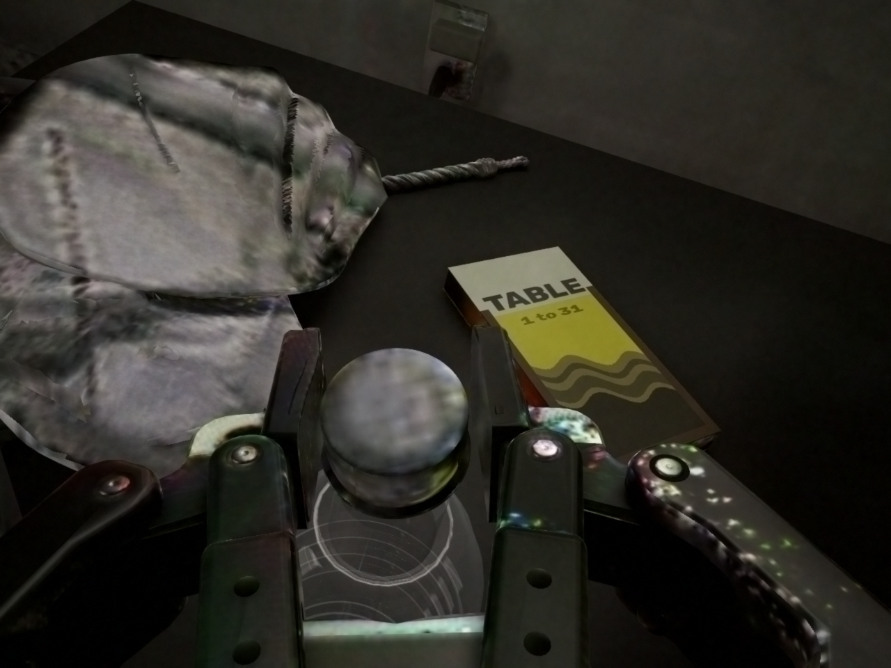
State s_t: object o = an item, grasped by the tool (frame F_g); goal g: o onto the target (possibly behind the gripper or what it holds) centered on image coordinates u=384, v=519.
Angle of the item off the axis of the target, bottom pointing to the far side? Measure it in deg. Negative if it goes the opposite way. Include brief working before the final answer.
Bottom at (396, 449)
10 mm back along its center line: (395, 427)
If it were straight, that would be at (403, 421)
The difference has a component of 6.9 px to the near side
At about 3.79 px/mm, that's 6.9 / 3.79 = 1.8 mm
Its back end leans asin(1.8 / 10) = 10° that way, so its bottom points to the far side
=> 10
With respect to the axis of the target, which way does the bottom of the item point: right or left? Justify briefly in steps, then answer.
Bottom at (396, 449)
10 mm back along its center line: (395, 427)
If it were straight, that would be at (403, 421)
The difference has a component of 6.8 px left
At about 4.84 px/mm, that's 6.8 / 4.84 = 1.4 mm
Its back end leans asin(1.4 / 10) = 8° that way, so its bottom points right
=> right
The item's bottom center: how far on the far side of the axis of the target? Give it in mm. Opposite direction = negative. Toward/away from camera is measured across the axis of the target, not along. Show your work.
Bottom at (396, 449), target at (384, 519)
Gap along the axis ≈ 22.6 mm
Pushed straight on, it lands at (382, 506)
Its miss has a component of 12.3 px to the far side
Scale that way ≈ 3.69 px/mm
Offset = 12.3 / 3.69 = 3.3 mm
=> 3.3
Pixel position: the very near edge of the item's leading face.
(380, 519)
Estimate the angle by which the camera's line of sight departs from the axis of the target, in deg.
32 deg
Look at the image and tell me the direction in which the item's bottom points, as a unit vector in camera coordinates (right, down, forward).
[-0.02, 0.59, 0.80]
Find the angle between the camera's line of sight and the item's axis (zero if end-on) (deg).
28 deg
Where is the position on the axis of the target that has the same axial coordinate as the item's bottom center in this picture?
(398, 463)
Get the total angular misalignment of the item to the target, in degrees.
13 deg
